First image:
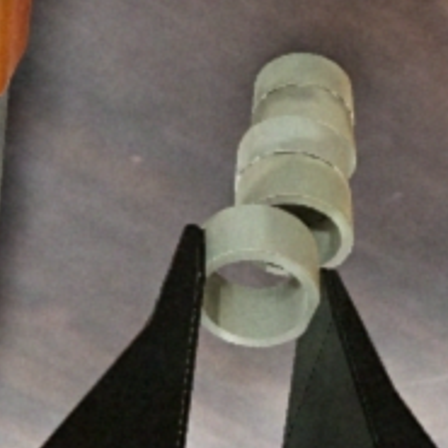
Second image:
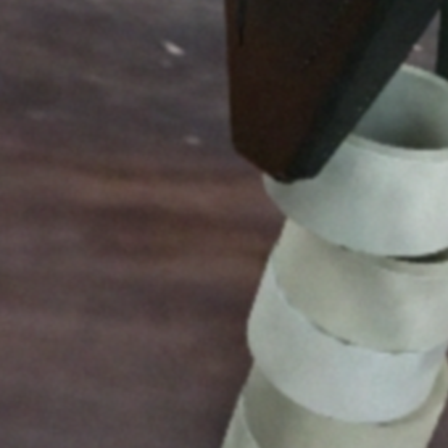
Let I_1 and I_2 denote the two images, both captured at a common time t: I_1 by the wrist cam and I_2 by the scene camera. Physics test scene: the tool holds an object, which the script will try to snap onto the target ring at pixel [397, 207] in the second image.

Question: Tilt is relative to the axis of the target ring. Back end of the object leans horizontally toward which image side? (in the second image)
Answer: Left
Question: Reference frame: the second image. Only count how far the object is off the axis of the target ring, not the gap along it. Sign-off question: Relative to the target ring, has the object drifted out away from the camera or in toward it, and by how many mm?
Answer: In toward the camera, 5.3 mm
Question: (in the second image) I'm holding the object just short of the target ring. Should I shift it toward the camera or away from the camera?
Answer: I should shift it away from the camera.
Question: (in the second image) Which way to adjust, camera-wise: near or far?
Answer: Far.
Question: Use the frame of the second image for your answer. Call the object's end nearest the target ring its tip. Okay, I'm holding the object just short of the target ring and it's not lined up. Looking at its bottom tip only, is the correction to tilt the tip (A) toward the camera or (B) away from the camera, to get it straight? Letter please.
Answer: B
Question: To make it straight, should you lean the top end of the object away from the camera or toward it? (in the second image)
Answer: toward
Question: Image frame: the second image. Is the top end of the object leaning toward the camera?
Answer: No
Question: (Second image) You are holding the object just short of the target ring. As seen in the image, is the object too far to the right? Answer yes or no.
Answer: No
